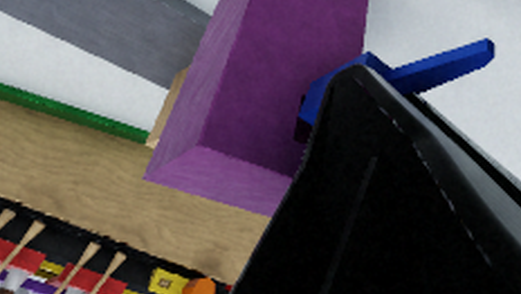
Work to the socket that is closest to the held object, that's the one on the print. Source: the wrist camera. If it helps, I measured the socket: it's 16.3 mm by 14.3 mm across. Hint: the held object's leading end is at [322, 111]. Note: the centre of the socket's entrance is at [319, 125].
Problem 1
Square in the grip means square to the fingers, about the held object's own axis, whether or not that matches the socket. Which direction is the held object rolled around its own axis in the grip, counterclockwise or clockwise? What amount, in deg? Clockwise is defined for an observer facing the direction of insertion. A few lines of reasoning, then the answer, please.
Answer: Across its leading end, its midline runs from [304, 98] to [340, 123]
Square in the fingers, that would run from [303, 102] to [340, 119]
So it's rolled about 11° clockwise
Answer: Clockwise, 11°
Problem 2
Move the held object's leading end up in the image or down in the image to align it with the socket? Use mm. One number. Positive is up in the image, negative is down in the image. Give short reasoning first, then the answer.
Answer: Leading end at [322, 111], socket at [319, 125]
Gap along the axis ≈ 3.9 mm
Pushed straight in, it lands at [315, 114]
Its miss has a component of 12.0 px up in the image
Scale that way ≈ 3.38 px/mm
Offset = 12.0 / 3.38 = 3.6 mm
Answer: -3.6
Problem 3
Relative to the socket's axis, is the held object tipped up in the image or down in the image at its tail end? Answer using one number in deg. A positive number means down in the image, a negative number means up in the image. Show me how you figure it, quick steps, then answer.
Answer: Leading end at [322, 111]
50 mm back along its center line: [451, 50]
If it were straight, that would be at [450, 45]
The difference has a component of 4.4 px down in the image
At about 4.48 px/mm, that's 4.4 / 4.48 = 1.0 mm
Its tail end leans asin(1.0 / 50) = 1° that way, so its leading end points up in the image
Answer: 1
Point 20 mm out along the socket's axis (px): [362, 105]
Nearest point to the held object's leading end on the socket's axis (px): [327, 122]
